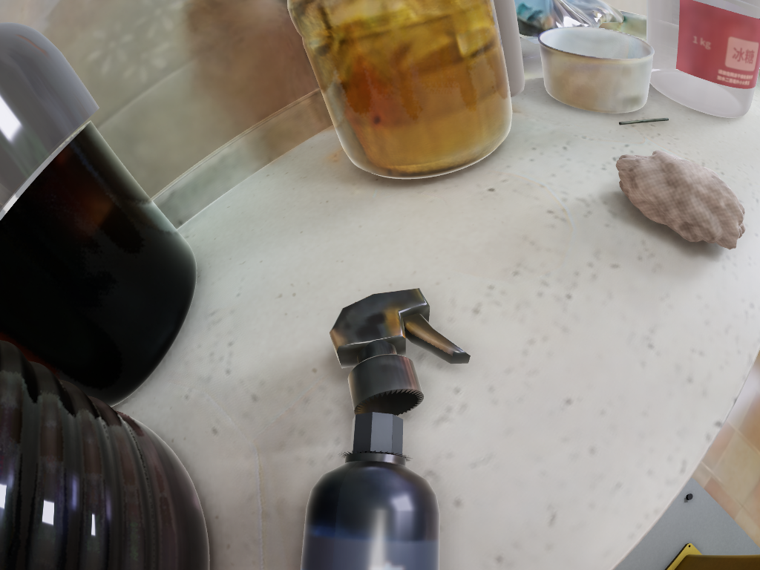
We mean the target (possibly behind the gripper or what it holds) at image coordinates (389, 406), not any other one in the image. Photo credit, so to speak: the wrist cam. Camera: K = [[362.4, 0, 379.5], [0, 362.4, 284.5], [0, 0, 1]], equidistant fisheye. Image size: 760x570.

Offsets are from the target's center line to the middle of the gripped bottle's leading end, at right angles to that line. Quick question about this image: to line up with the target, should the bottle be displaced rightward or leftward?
It should be displaced rightward.
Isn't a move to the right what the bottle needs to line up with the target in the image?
Yes
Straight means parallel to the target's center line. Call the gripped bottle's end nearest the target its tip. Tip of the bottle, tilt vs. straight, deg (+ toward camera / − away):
3°
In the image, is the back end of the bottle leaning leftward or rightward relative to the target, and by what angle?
Leftward, 15°
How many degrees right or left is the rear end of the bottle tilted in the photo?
15° left.
